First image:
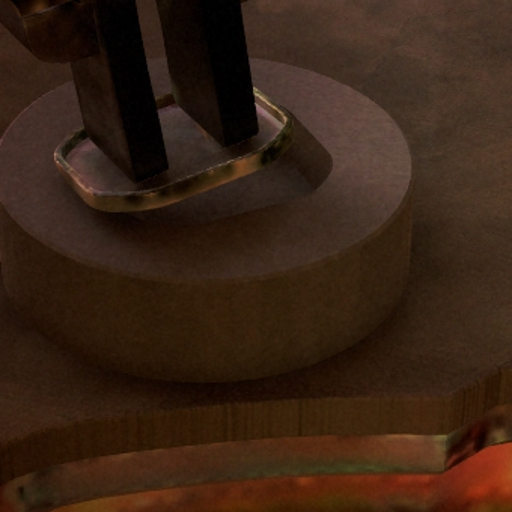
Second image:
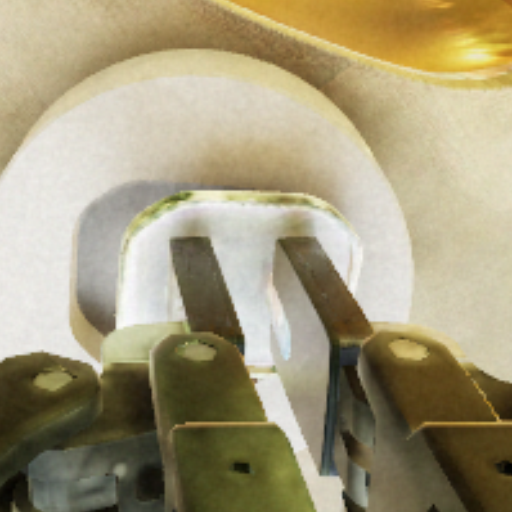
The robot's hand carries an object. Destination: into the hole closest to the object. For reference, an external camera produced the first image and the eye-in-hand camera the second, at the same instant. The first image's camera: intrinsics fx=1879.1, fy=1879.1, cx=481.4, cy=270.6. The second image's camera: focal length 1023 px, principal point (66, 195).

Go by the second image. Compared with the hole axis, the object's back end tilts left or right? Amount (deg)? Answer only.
7° right
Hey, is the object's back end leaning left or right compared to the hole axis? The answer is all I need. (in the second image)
right
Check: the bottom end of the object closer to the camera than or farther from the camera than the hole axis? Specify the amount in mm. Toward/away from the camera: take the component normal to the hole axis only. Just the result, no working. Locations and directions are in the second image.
2.8 mm closer
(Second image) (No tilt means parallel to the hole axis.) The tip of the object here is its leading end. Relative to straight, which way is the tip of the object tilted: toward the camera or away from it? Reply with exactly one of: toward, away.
toward
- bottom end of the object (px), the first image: (176, 152)
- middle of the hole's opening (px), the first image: (207, 157)
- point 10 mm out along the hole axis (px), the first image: (206, 111)
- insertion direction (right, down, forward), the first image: [-0.08, 0.81, 0.59]
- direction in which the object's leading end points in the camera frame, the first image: [0.14, 0.84, 0.52]
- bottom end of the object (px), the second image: (234, 282)
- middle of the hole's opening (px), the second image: (188, 286)
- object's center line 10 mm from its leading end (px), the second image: (243, 316)
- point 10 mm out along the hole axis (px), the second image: (187, 309)
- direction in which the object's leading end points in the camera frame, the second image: [-0.01, -0.47, 0.88]
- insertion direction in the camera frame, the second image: [0.13, -0.30, 0.94]
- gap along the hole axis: 5.0 mm
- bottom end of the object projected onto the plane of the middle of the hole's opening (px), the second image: (233, 271)
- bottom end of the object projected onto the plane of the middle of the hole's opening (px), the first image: (177, 176)
